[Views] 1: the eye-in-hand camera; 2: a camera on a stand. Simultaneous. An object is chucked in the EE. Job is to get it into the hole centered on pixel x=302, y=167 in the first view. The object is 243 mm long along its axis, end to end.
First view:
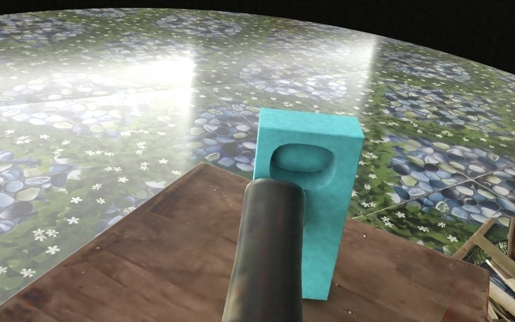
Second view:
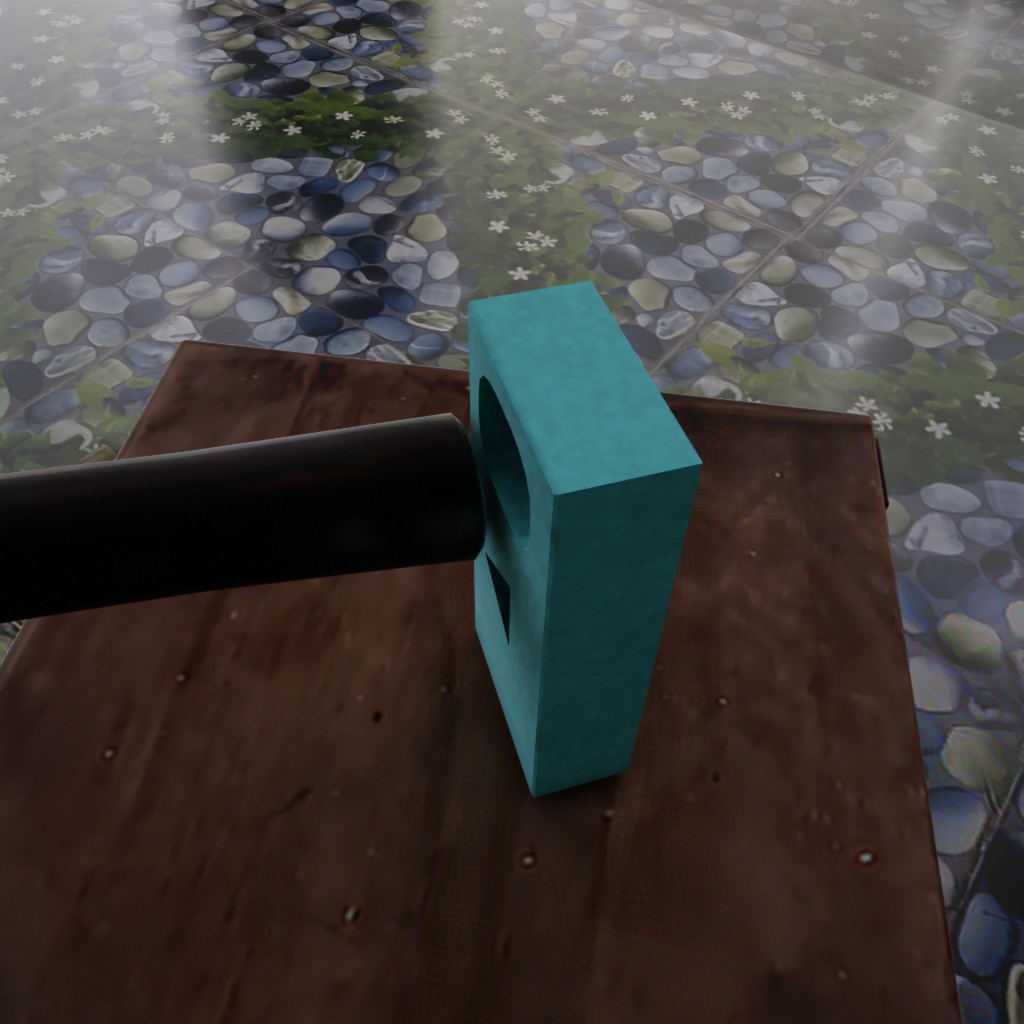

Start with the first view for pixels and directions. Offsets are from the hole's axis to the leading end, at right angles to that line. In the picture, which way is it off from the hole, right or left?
left

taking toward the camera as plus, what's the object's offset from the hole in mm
-14 mm

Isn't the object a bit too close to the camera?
No

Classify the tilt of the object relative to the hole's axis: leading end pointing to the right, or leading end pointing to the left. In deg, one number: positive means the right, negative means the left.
3

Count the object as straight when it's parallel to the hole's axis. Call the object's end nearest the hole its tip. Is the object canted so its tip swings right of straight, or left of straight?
Right

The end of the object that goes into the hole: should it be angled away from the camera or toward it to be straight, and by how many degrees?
Toward the camera, 3°

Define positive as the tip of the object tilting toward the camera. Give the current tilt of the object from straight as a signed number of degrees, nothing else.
-3

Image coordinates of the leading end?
(274, 197)

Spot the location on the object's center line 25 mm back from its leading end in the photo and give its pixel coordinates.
(271, 227)

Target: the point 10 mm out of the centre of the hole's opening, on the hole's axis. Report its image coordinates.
(304, 178)

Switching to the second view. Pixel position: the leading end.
(471, 484)

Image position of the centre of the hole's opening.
(502, 461)

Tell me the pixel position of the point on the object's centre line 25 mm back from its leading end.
(342, 501)

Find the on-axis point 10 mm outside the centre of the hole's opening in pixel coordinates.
(446, 473)

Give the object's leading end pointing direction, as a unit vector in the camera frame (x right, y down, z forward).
[0.97, -0.14, 0.21]

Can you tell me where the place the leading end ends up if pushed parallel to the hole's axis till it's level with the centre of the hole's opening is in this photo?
(485, 481)

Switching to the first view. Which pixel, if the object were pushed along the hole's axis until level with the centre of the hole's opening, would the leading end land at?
(274, 194)

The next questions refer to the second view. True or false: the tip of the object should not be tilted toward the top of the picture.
False
